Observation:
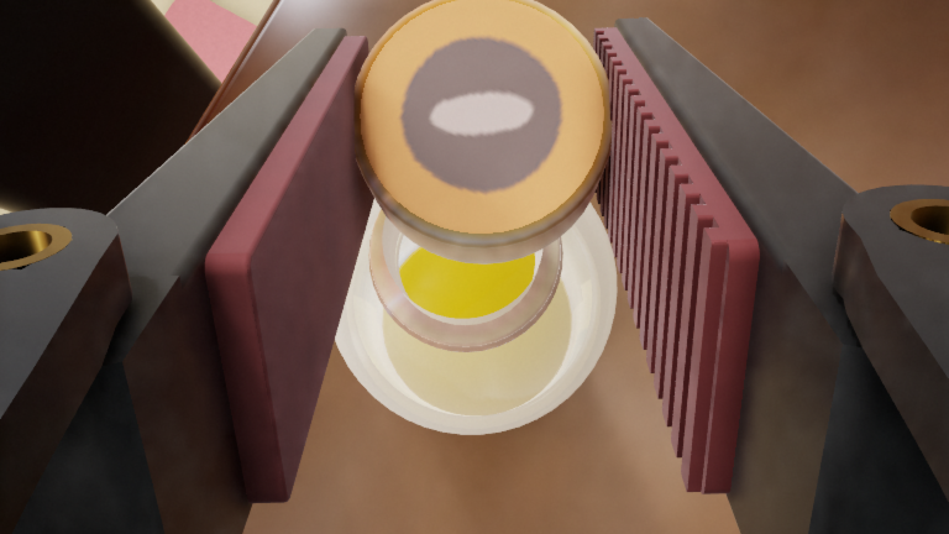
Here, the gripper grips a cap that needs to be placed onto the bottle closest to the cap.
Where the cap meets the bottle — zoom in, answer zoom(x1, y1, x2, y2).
zoom(220, 0, 720, 500)
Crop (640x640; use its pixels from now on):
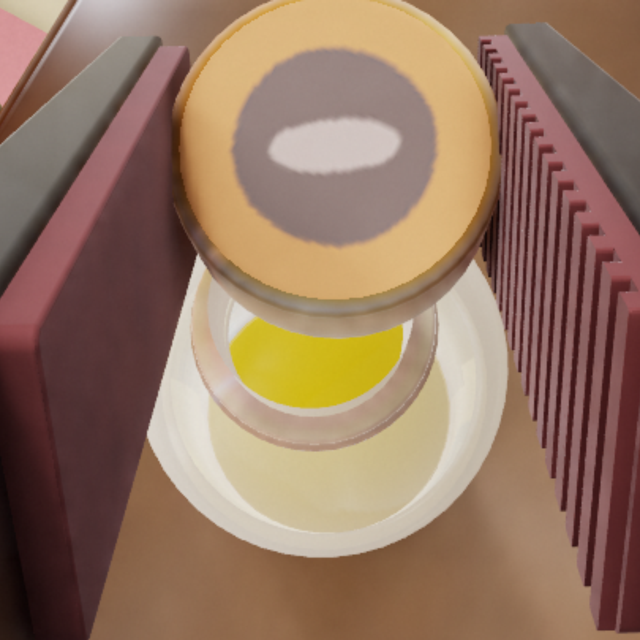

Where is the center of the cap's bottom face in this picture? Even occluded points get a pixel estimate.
(337, 185)

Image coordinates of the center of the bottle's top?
(313, 320)

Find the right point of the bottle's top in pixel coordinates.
(436, 319)

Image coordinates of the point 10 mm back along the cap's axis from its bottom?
(335, 157)

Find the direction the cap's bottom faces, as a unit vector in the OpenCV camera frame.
[0.03, 0.13, 0.99]

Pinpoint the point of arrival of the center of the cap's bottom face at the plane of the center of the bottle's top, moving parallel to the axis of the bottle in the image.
(338, 260)

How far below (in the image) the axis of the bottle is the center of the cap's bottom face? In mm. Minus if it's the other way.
-8.3

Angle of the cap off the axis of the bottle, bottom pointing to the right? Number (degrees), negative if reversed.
+1
